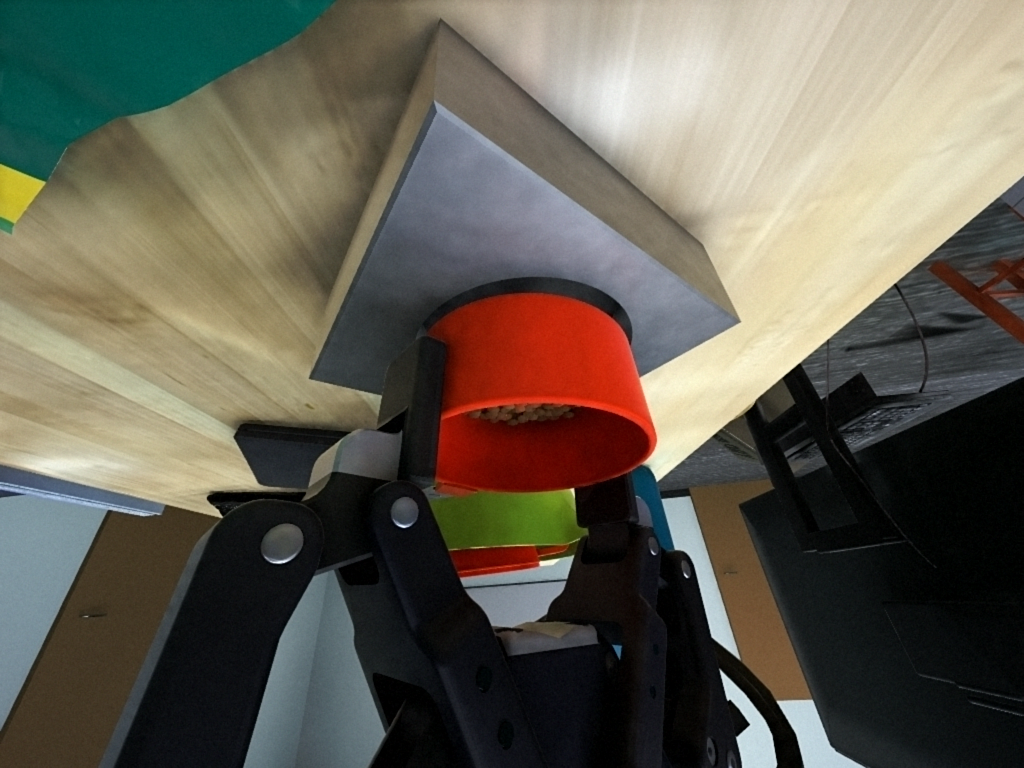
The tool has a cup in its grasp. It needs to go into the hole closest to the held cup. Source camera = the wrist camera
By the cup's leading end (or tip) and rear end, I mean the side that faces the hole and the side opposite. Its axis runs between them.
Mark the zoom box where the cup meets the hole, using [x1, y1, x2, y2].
[290, 100, 760, 570]
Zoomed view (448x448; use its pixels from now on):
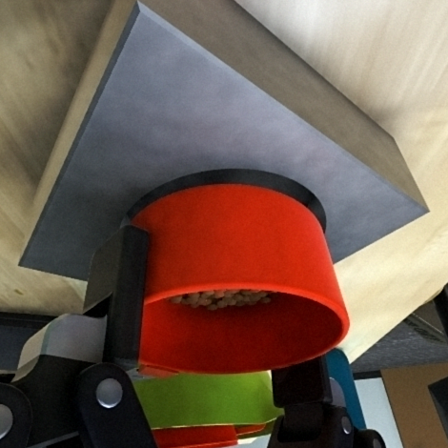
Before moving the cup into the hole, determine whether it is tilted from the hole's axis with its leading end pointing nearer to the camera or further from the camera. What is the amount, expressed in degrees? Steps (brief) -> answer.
If it were straight, the cup would be seen about 58° from end-on
It's seen about 56° from end-on
Its rear end leans 58 - 56 = 2° nearer to the camera, so its leading end points further from the camera
Answer: further, 2 degrees
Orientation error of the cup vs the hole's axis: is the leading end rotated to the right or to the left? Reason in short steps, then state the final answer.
Leading end at (222, 255)
30 mm back along its center line: (225, 332)
If it were straight, that would be at (230, 333)
The difference has a component of 4.2 px to the left
At about 3.11 px/mm, that's 4.2 / 3.11 = 1.4 mm
Its rear end leans asin(1.4 / 30) = 3° that way, so its leading end points to the right
Answer: right
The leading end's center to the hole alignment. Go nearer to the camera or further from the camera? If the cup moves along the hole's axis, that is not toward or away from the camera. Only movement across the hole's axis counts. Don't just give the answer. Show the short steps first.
Leading end at (222, 255), hole at (222, 245)
Gap along the axis ≈ 7.6 mm
Pushed straight in, it lands at (220, 238)
Its miss has a component of 6.9 px nearer to the camera
Scale that way ≈ 1.48 px/mm
Offset = 6.9 / 1.48 = 4.7 mm
Answer: further
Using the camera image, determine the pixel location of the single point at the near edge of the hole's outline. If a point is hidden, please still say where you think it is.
(215, 169)
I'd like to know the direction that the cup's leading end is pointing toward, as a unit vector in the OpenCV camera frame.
[-0.02, -0.85, 0.53]
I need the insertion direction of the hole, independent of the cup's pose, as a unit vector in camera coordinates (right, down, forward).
[-0.07, -0.86, 0.50]
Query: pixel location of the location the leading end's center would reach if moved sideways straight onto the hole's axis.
(224, 261)
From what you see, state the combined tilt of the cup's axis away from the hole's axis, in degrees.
3 degrees
